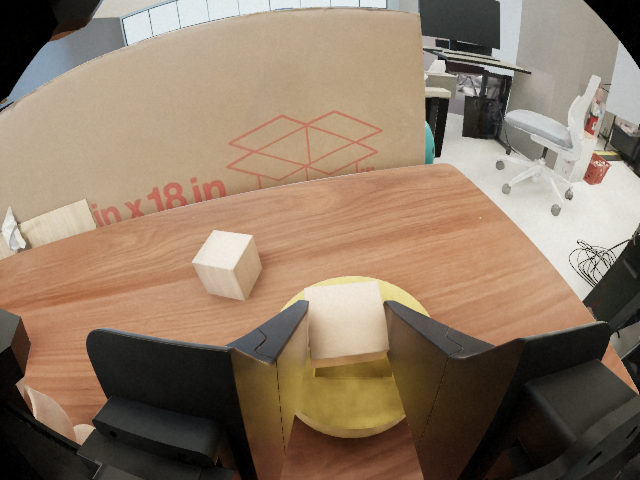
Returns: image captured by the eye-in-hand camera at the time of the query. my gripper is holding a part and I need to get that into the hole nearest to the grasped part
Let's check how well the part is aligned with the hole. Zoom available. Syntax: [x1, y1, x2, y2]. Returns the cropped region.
[260, 270, 430, 440]
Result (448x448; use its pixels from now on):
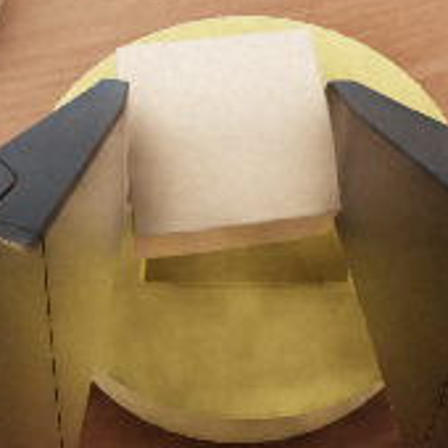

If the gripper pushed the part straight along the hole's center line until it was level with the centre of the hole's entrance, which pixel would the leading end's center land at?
x=219, y=187

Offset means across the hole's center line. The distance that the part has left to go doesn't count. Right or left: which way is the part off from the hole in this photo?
It's off to the left.

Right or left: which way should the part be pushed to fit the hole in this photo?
It should be pushed to the right.

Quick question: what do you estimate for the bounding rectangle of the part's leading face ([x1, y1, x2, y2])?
[118, 70, 327, 260]

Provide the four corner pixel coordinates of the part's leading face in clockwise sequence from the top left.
x=118, y=88, x=293, y=70, x=327, y=235, x=135, y=260

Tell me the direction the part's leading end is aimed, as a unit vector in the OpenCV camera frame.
[-0.01, 0.59, 0.81]

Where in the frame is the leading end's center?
x=219, y=161

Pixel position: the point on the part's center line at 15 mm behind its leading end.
x=228, y=128

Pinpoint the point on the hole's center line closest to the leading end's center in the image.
x=252, y=165

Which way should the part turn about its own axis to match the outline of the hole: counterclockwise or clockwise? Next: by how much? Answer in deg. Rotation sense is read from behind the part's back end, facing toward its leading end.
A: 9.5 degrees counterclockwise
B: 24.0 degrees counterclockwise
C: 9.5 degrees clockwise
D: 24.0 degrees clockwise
C

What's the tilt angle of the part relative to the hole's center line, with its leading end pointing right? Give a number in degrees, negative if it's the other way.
-4.5

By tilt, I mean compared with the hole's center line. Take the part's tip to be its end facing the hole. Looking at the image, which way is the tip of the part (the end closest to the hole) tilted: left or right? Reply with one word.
left

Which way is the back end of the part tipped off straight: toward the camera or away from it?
The back end is tipped toward the camera.

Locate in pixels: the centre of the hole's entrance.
x=249, y=190

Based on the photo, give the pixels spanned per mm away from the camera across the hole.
5.3

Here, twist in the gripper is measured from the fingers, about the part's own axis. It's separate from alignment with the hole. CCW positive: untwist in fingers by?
-7.3°

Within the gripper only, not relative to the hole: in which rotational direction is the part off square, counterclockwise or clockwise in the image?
Counterclockwise

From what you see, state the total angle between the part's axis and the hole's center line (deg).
11.5 degrees
